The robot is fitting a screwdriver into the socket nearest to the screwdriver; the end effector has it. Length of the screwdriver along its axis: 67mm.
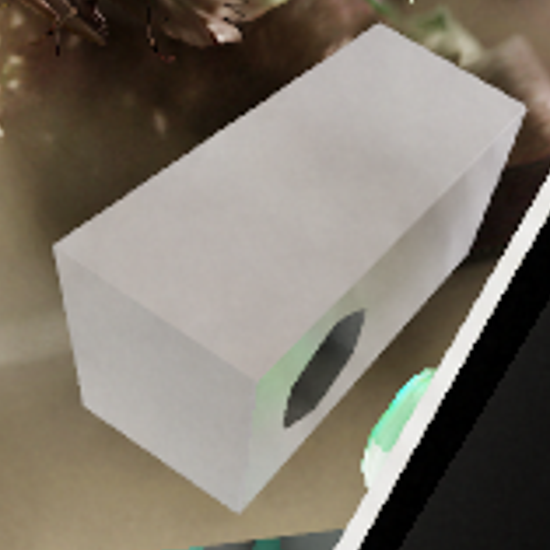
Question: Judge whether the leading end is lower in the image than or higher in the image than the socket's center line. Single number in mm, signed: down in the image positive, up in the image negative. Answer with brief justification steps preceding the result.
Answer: Leading end at (392, 414), socket at (325, 368)
Gap along the axis ≈ 14.2 mm
Pushed straight in, it lands at (325, 370)
Its miss has a component of 1.7 px down in the image
Scale that way ≈ 5.71 px/mm
Offset = 1.7 / 5.71 = 0.3 mm
So: 0.3
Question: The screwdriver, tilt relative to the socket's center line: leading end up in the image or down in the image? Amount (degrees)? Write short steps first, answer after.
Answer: Leading end at (392, 414)
10 mm back along its center line: (439, 446)
If it were straight, that would be at (440, 446)
The difference has a component of 0.8 px down in the image
At about 5.86 px/mm, that's 0.8 / 5.86 = 0.1 mm
Its back end leans asin(0.1 / 10) = 1° that way, so its leading end points up in the image
So: 1 degree up
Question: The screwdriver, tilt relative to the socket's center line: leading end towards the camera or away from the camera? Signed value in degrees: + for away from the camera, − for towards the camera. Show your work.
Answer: If it were straight, the screwdriver would be seen about 82° from end-on
It's seen about 78° from end-on
Its back end leans 82 - 78 = 4° towards the camera, so its leading end points away from the camera
So: 4
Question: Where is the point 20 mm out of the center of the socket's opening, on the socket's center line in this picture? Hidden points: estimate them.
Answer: (420, 431)
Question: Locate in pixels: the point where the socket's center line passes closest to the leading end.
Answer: (392, 413)
